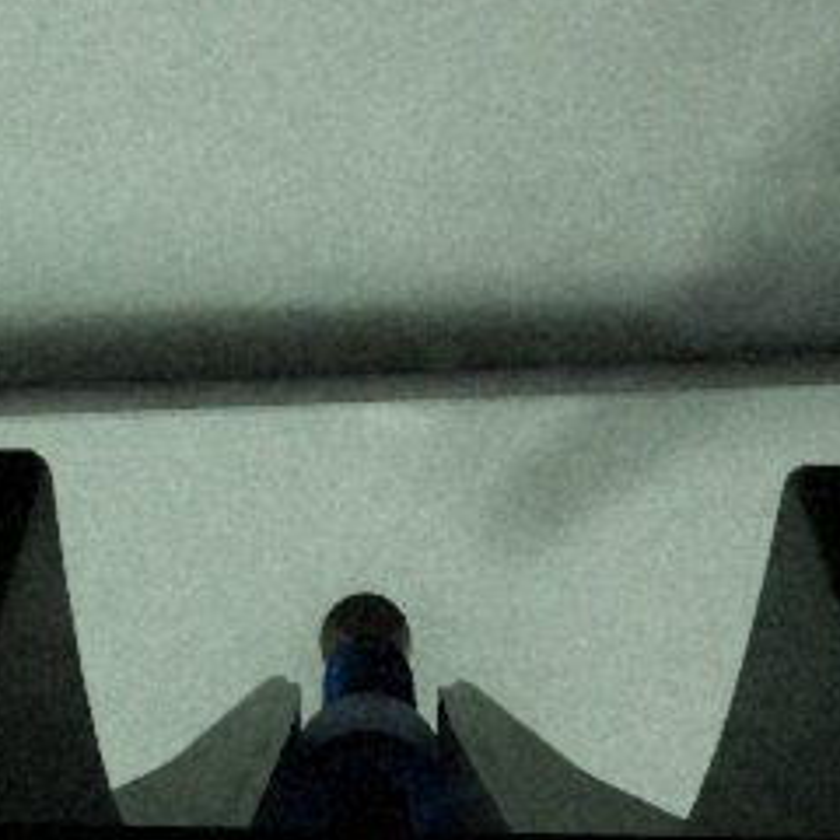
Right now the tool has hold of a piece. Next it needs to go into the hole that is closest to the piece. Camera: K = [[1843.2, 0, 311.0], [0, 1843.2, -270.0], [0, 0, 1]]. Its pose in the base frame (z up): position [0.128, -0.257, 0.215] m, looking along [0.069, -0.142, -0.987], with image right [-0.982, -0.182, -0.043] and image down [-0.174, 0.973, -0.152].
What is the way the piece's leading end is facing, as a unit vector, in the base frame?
[0.01, 0.00, -1.00]
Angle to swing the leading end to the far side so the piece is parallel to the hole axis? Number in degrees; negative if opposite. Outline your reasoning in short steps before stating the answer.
If it were straight, the piece would be seen about 19° from end-on
It's seen about 19° from end-on
Its rear end leans 19 - 19 = 0°
Answer: 0
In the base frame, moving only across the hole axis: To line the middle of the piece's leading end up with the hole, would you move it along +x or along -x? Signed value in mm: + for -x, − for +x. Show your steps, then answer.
Move right ≈ -0.3 mm, along [-0.99, -0.14, 0.00]
Move to the far side ≈ 2.1 mm, along [-0.14, 0.99, 0.00]
x: -0.3 × -0.99 + 2.1 × -0.14 = 0.0 mm
Answer: 0.0
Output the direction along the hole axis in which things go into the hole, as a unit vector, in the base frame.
[0.00, 0.00, -1.00]
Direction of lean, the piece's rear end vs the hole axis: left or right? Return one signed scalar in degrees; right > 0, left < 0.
0
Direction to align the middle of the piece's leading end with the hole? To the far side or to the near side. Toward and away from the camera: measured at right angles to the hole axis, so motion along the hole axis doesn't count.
far side
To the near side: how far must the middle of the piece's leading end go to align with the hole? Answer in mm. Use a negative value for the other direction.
-2.1
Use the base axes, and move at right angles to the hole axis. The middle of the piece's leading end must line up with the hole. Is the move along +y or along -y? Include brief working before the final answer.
Move right ≈ -0.3 mm, along [-0.99, -0.14, 0.00]
Move to the far side ≈ 2.1 mm, along [-0.14, 0.99, 0.00]
y: -0.3 × -0.14 + 2.1 × 0.99 = 2.1 mm
Answer: +y
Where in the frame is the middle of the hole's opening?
(366, 641)
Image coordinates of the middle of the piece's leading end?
(368, 682)
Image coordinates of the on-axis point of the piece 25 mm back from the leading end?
(366, 799)
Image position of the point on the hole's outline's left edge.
(320, 638)
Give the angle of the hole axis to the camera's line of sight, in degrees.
18°
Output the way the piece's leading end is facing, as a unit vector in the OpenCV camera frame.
[0.04, 0.15, 0.99]
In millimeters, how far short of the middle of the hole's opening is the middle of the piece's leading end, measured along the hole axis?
17.6 mm
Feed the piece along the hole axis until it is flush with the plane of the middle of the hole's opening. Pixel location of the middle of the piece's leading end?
(370, 619)
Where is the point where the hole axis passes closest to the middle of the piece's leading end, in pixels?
(363, 706)
